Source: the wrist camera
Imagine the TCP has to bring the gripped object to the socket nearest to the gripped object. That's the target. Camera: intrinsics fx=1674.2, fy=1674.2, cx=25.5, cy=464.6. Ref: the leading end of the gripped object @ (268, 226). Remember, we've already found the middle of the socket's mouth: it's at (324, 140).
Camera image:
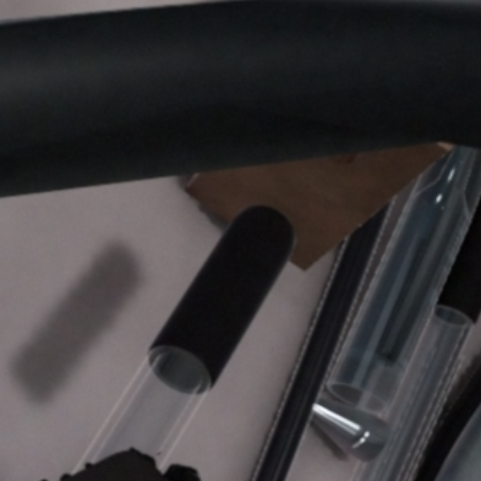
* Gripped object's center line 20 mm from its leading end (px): (207, 325)
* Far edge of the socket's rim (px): (314, 155)
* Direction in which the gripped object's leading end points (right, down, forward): [0.47, -0.72, 0.51]
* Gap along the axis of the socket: 15.9 mm
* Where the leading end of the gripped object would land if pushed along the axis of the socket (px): (322, 137)
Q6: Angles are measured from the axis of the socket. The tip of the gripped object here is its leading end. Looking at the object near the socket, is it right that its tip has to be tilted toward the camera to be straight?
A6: Yes
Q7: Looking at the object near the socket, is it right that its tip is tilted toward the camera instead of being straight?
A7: No
